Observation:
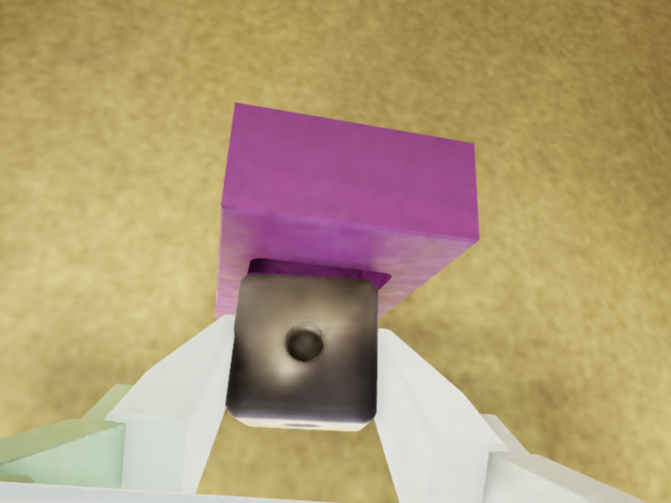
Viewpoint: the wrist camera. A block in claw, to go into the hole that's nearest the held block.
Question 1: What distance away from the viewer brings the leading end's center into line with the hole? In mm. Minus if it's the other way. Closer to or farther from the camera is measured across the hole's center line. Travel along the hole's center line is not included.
1.9
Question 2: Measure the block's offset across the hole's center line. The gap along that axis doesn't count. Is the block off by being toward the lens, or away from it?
Toward the lens, 1.9 mm.
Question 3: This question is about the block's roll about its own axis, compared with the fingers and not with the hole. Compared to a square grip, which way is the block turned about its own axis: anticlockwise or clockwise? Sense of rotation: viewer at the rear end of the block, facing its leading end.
Anticlockwise
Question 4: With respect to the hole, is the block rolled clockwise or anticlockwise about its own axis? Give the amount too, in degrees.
Anticlockwise, 11°
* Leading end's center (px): (310, 293)
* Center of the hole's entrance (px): (312, 286)
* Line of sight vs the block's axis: 73°
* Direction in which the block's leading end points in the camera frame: [0.04, -0.93, 0.37]
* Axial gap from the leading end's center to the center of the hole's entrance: 2.5 mm
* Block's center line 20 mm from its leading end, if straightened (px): (305, 366)
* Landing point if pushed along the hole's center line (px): (310, 284)
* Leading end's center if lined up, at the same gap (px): (311, 295)
